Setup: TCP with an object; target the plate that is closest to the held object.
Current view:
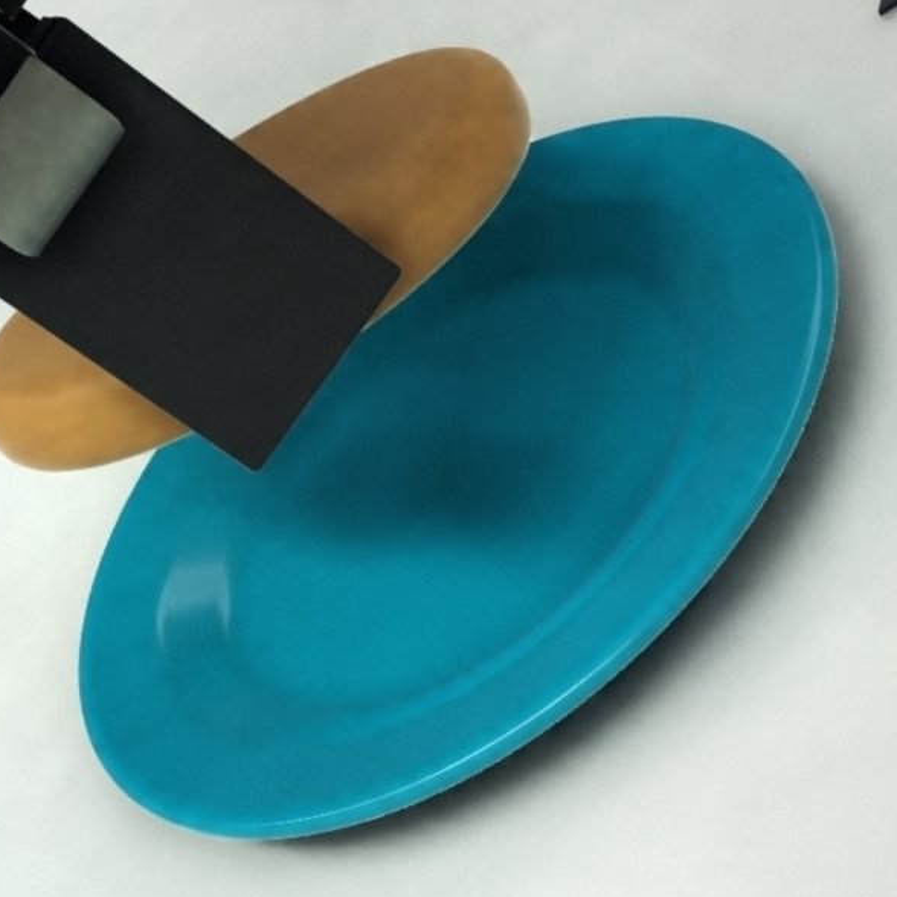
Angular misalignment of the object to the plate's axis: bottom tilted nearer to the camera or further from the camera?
nearer
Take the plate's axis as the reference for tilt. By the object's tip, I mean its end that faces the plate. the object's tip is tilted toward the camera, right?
yes
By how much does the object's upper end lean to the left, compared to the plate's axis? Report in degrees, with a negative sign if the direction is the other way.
-10
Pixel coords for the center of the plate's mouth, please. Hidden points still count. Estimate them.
[411, 445]
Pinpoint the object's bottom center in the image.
[268, 292]
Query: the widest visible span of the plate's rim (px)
824 px
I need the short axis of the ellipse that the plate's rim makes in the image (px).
434 px
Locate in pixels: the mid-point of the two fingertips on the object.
[265, 298]
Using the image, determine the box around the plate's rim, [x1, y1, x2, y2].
[109, 145, 783, 790]
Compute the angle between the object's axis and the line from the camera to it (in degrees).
75 deg
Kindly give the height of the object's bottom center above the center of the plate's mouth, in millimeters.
26.2 mm
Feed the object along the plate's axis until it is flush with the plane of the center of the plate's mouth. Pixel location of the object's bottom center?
[413, 446]
